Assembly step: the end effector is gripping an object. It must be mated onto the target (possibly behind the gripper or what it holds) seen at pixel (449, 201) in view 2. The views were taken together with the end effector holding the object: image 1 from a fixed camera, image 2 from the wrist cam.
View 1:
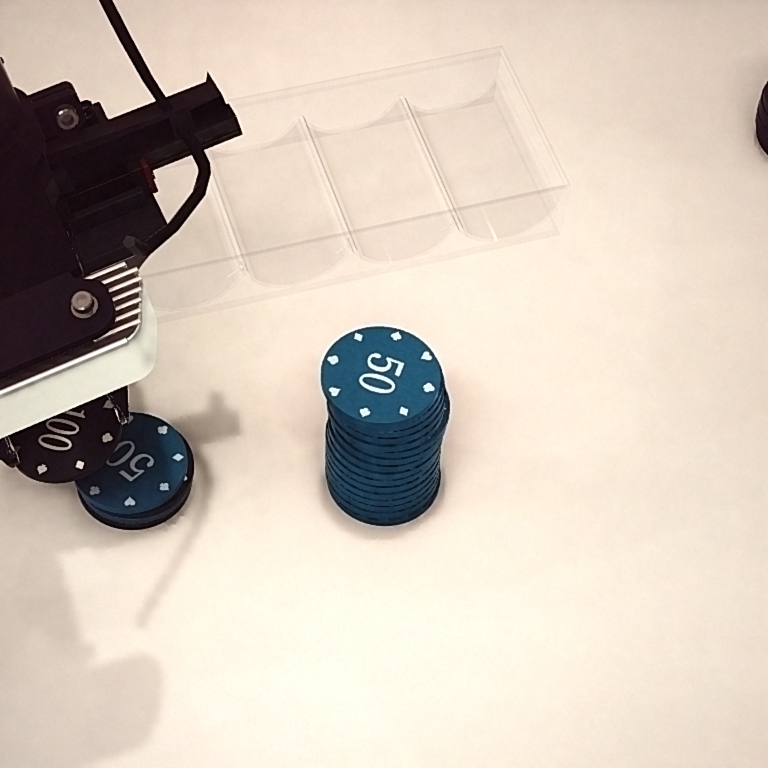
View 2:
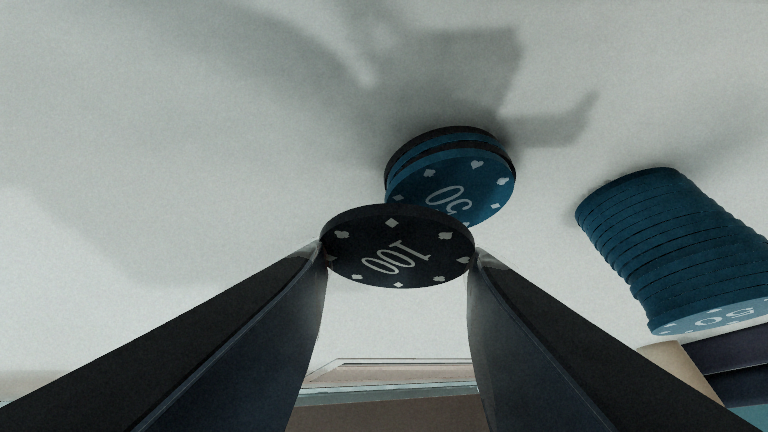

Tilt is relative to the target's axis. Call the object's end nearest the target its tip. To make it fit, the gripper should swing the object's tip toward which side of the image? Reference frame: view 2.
Left
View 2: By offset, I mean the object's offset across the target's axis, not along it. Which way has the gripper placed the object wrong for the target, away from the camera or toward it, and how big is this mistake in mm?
Toward the camera, 10.2 mm.
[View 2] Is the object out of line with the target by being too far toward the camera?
Yes
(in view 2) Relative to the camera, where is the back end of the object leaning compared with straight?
Toward the camera
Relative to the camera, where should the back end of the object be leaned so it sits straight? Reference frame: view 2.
Away from the camera
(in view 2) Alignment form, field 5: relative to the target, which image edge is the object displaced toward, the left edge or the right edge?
Left edge
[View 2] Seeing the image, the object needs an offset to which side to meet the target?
The right
